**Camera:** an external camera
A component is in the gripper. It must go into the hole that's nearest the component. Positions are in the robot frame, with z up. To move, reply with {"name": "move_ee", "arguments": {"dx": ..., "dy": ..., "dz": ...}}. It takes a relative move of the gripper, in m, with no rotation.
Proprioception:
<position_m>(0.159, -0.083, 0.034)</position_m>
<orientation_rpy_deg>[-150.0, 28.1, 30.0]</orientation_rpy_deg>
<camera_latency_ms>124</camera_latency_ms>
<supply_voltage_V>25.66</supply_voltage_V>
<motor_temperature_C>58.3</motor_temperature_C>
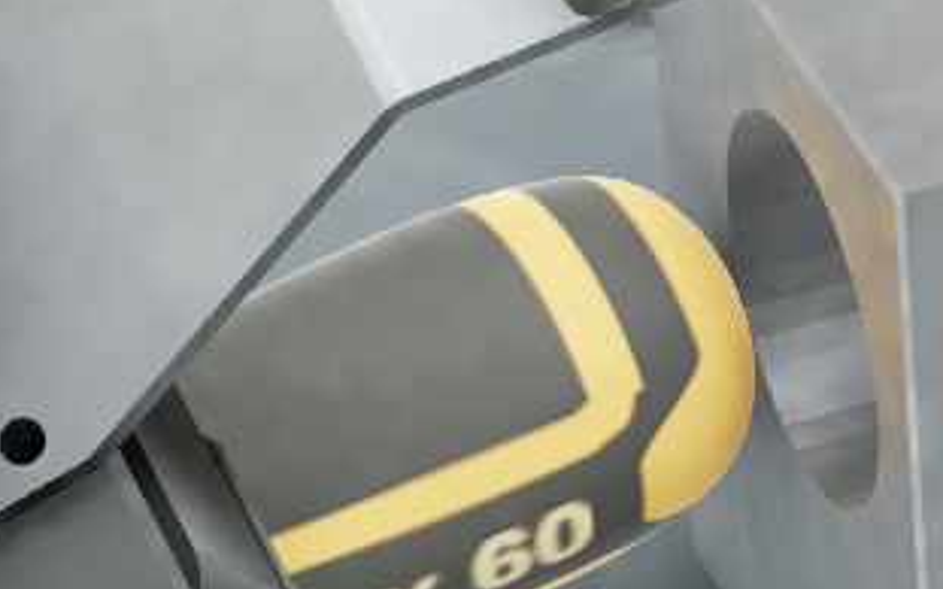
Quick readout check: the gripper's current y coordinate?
-0.083

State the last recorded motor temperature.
58.3 C
